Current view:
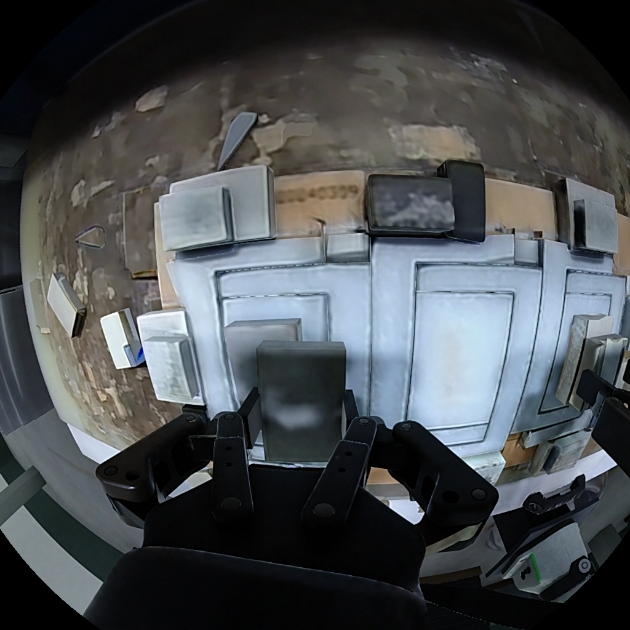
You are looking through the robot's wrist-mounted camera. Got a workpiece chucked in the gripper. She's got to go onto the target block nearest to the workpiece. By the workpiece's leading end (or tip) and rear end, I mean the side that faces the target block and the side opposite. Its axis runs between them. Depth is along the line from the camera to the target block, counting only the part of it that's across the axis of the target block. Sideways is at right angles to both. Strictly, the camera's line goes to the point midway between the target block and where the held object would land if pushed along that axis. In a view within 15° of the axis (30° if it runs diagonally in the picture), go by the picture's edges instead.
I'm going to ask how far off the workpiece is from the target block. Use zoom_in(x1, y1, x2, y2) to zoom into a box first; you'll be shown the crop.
zoom_in(130, 260, 410, 540)
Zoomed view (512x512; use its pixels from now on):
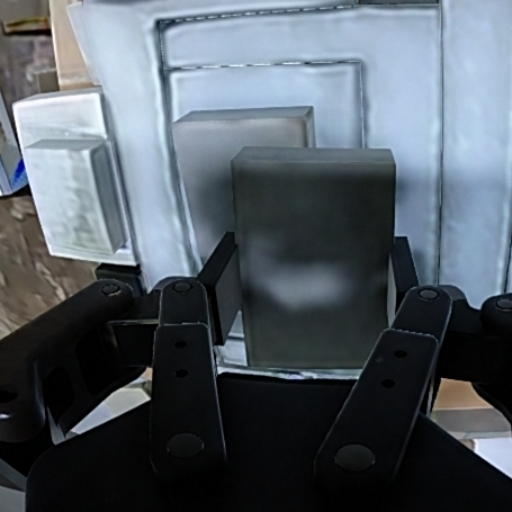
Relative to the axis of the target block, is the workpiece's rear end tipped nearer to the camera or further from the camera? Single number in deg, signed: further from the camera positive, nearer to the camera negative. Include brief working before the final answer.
Leading end at [318, 253]
10 mm back along its center line: [316, 267]
If it were straight, that would be at [313, 269]
The difference has a component of 3.0 px nearer to the camera
At about 2.43 px/mm, that's 3.0 / 2.43 = 1.2 mm
Its rear end leans asin(1.2 / 10) = 7° that way, so its leading end points further from the camera
Final answer: -7
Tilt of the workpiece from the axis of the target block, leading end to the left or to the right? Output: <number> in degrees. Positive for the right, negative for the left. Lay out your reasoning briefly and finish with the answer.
Leading end at [318, 253]
10 mm back along its center line: [316, 267]
If it were straight, that would be at [313, 269]
The difference has a component of 1.6 px to the right
At about 3.0 px/mm, that's 1.6 / 3.0 = 0.5 mm
Its rear end leans asin(0.5 / 10) = 3° that way, so its leading end points to the left
Final answer: -3
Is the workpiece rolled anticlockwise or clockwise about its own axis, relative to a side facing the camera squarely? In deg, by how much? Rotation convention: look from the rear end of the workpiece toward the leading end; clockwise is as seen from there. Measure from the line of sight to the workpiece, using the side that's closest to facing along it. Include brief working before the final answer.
Across its leading end, its midline runs from [248, 251] to [390, 254]
Square to the camera, that would run from [248, 242] to [388, 263]
So it's rolled about 9° anticlockwise
Final answer: 9 degrees anticlockwise
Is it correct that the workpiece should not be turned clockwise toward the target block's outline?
Yes
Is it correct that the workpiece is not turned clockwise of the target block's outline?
No
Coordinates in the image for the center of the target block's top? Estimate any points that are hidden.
[248, 222]
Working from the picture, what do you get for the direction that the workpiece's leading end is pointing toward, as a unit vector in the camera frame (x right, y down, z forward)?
[0.03, -0.15, 0.99]
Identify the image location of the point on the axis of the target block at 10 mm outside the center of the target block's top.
[239, 235]
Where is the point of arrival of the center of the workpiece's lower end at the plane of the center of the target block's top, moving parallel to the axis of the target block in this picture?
[323, 237]
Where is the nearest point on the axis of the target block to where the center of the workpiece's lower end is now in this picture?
[238, 237]
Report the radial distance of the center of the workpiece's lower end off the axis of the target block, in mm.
29.4
